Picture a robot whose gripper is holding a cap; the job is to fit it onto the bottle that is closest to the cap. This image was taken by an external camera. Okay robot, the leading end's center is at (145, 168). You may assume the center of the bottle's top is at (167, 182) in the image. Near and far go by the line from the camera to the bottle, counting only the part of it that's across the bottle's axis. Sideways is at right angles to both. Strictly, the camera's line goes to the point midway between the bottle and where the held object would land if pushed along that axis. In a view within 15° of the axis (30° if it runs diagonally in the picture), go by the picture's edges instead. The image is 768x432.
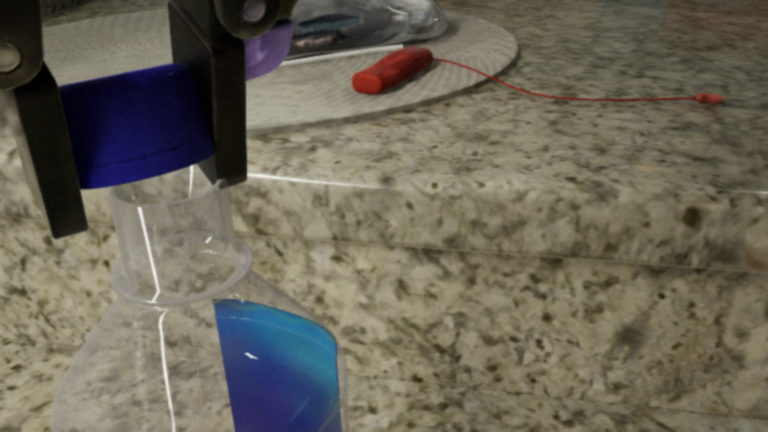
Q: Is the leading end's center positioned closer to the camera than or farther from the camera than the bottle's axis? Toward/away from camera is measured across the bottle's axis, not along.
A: closer
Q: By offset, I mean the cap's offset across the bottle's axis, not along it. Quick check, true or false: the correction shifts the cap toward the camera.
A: False
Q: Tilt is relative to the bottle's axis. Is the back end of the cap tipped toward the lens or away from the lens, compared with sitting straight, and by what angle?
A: Away from the lens, 13°
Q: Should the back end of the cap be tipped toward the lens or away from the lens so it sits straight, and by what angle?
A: Toward the lens, 13°
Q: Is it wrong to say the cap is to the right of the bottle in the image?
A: Yes
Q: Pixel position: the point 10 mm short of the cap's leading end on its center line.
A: (131, 122)
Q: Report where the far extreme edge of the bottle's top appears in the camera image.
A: (163, 162)
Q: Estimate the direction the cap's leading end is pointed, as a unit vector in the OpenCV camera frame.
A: [0.19, 0.94, 0.28]
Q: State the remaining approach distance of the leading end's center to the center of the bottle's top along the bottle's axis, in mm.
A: 4.7 mm
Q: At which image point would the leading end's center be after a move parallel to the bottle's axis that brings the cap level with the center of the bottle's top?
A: (149, 188)
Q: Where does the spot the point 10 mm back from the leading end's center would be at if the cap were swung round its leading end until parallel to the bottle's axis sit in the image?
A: (135, 123)
